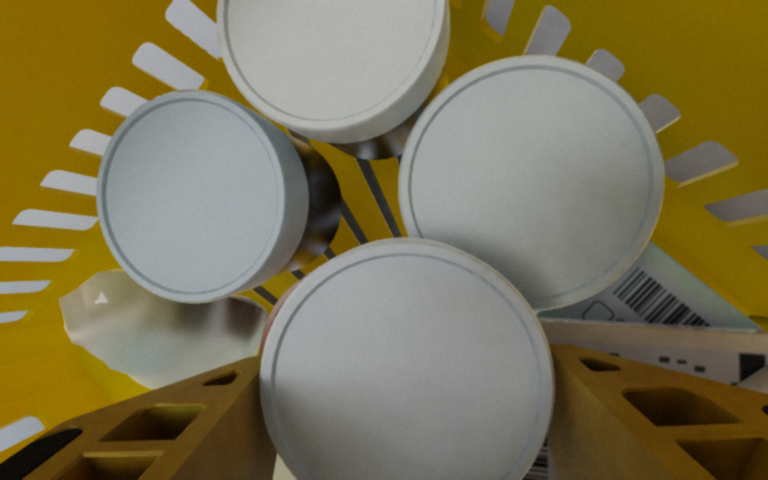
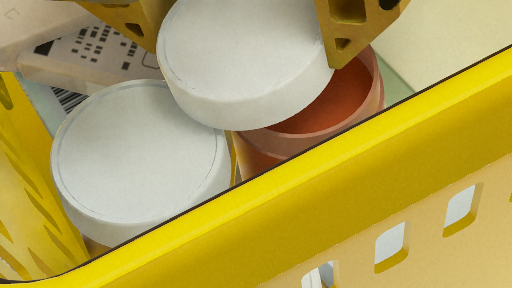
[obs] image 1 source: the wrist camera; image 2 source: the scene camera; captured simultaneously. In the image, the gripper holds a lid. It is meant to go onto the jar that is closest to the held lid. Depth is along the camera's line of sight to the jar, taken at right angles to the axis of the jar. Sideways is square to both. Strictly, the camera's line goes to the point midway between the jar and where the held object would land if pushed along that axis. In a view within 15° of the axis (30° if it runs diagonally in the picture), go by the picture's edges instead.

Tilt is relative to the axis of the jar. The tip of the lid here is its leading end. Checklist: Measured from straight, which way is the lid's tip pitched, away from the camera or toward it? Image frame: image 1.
The tip is pitched 4° away from the camera.
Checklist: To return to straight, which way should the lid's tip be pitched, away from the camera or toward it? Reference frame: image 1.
The tip should be pitched 4° toward the camera.
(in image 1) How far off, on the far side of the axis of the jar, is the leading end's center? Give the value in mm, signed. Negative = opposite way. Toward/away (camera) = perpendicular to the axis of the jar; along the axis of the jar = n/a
-10.2
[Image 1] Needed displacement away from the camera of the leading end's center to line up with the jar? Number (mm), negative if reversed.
10.2
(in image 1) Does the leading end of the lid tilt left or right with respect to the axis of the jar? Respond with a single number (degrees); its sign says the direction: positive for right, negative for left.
-6
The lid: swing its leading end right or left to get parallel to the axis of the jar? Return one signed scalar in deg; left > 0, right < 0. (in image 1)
-6
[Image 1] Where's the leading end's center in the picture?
(404, 362)
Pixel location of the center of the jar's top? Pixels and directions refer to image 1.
(352, 364)
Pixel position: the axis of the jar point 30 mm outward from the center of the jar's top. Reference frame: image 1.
(308, 422)
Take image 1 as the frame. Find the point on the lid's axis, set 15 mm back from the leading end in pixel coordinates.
(404, 389)
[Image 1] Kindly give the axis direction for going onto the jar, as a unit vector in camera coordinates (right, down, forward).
[0.18, -0.04, 0.98]
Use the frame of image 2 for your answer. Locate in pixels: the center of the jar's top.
(301, 74)
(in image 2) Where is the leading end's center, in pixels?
(253, 60)
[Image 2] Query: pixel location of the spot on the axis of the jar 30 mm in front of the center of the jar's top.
(292, 13)
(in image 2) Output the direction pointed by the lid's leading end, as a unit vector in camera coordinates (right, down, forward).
[0.24, 0.58, 0.78]
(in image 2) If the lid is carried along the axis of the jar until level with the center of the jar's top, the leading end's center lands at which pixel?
(256, 75)
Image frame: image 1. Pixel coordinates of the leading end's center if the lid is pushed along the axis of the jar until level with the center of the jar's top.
(409, 351)
